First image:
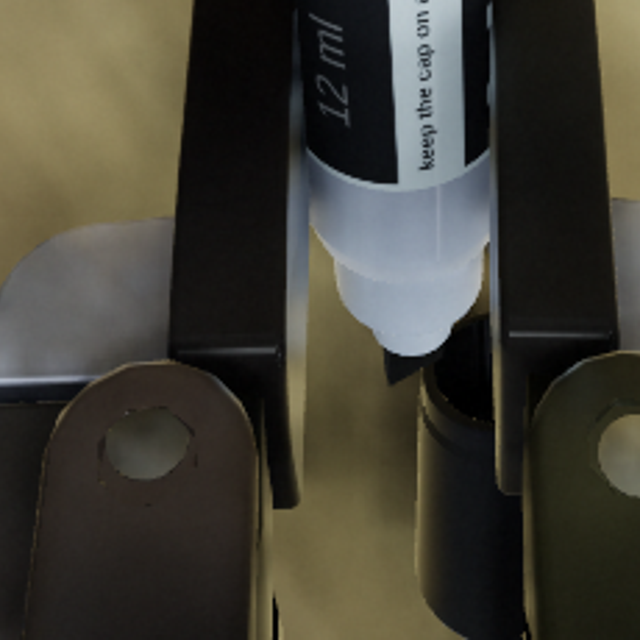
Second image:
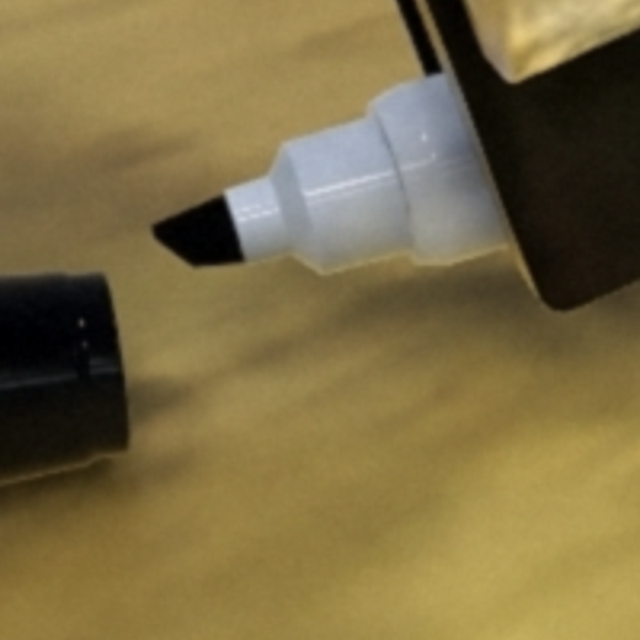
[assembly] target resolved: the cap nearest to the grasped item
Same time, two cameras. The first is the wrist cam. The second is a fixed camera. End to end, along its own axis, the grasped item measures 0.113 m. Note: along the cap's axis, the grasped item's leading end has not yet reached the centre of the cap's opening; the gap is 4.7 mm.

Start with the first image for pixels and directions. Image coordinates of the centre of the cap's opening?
[507, 368]

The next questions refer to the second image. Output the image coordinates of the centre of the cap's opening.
[117, 361]

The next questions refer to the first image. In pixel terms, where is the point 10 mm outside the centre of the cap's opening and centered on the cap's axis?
[503, 276]

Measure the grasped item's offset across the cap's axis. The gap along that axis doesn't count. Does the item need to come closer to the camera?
No.

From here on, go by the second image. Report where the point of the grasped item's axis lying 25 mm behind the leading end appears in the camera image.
[434, 164]

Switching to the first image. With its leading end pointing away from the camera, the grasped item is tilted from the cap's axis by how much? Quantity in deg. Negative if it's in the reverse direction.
11

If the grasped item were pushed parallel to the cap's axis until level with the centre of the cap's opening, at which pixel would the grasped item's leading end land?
[406, 419]

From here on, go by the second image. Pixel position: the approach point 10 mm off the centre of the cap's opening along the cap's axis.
[240, 344]

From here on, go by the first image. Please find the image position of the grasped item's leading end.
[404, 375]

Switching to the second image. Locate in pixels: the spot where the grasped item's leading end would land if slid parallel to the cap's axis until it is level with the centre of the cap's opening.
[97, 250]

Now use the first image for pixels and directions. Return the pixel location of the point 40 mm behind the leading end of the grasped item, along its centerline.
[384, 32]

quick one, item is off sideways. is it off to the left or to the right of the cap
to the left

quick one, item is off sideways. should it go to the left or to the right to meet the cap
to the right

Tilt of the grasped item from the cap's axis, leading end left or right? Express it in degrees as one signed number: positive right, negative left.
-1

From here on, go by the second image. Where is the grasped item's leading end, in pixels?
[155, 243]

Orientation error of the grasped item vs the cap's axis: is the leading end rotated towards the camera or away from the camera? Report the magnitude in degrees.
Away, 7 degrees

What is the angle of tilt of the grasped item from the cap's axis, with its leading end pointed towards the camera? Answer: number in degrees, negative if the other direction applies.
-7
